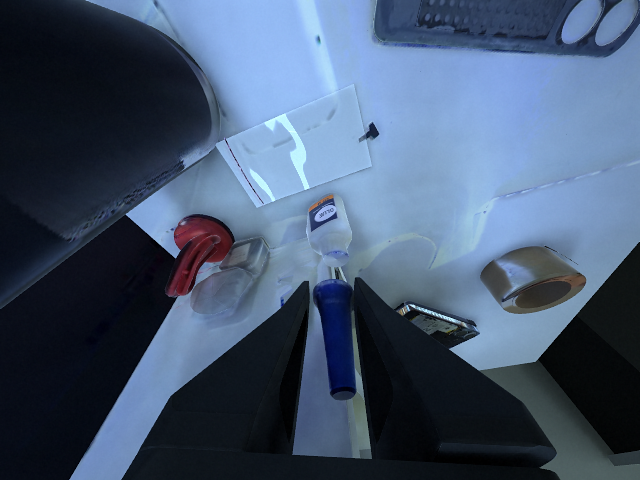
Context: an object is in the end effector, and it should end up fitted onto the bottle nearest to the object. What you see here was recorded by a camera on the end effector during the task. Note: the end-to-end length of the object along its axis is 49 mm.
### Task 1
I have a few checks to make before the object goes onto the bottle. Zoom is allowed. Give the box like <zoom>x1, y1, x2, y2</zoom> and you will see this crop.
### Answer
<zoom>210, 210, 440, 440</zoom>
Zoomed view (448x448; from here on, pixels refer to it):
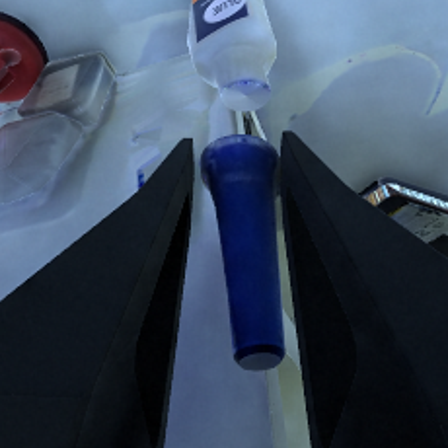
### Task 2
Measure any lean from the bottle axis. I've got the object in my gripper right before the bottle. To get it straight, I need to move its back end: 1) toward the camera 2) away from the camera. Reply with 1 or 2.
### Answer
2
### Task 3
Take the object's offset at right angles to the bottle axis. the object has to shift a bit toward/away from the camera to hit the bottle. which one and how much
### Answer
away, 4 mm
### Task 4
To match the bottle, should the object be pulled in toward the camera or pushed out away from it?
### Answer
Pushed out
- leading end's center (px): (239, 160)
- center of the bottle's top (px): (245, 95)
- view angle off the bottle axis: 45°
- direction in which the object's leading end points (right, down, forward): [-0.03, -0.55, 0.84]
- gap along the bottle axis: 30 mm
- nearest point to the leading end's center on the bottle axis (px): (256, 167)
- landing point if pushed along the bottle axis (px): (231, 88)
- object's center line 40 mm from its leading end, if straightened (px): (256, 319)
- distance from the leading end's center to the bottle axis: 6 mm
